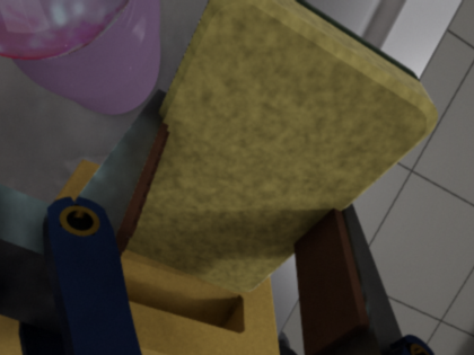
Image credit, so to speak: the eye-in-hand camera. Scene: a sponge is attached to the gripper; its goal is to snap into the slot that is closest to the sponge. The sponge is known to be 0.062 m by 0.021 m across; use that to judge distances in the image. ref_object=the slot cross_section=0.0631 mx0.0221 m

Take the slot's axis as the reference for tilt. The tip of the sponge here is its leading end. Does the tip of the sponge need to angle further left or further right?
Further right
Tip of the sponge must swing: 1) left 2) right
2
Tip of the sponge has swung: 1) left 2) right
1
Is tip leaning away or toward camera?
away
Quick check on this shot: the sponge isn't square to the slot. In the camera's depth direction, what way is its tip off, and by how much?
Away from the camera, 8.8°
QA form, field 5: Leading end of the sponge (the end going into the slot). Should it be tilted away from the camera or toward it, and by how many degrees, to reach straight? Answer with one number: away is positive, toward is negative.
-8.8°
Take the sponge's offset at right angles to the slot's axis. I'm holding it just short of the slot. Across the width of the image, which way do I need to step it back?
To the right.
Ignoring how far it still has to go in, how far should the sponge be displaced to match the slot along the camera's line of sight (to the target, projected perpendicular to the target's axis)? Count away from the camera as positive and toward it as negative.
-1.4 mm
